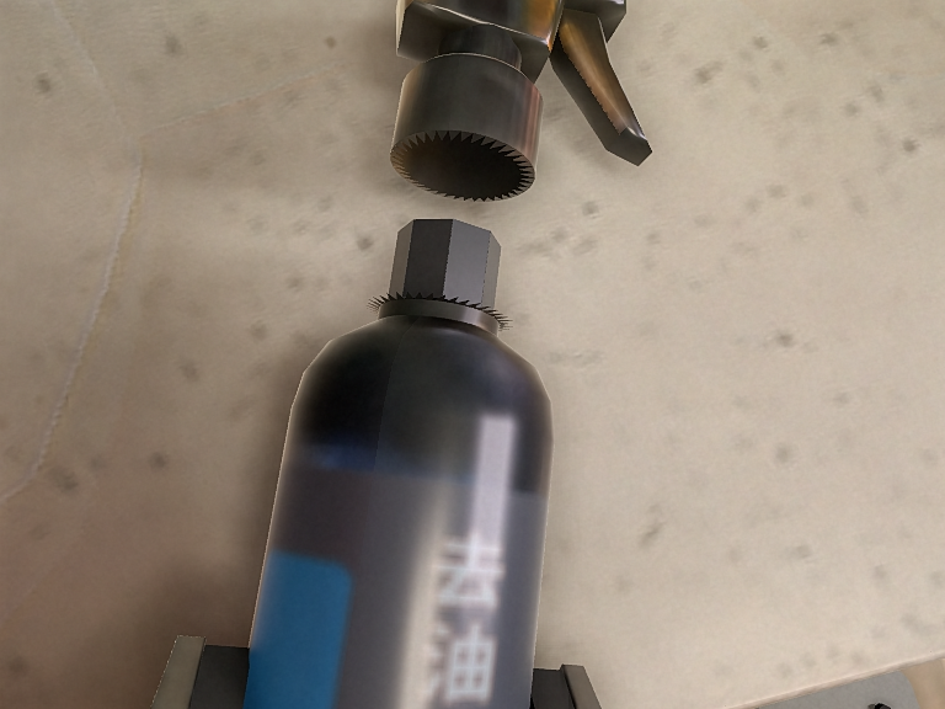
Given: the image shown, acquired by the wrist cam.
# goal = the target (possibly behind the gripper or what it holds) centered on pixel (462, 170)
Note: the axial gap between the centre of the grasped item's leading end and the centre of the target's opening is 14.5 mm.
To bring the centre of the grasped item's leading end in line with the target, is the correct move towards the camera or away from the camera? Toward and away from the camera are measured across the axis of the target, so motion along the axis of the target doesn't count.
towards

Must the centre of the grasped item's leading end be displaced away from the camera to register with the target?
no
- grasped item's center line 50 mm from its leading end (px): (415, 490)
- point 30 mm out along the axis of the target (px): (441, 311)
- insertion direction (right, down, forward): [0.13, -0.97, 0.21]
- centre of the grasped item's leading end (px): (449, 239)
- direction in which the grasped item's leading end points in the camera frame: [0.12, -0.97, 0.21]

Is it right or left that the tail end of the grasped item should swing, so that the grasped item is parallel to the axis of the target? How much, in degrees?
left, 1°

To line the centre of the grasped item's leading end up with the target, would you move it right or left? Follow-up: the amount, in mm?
0 mm
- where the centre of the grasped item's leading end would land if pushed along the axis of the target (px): (459, 173)
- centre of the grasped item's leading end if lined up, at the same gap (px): (452, 236)
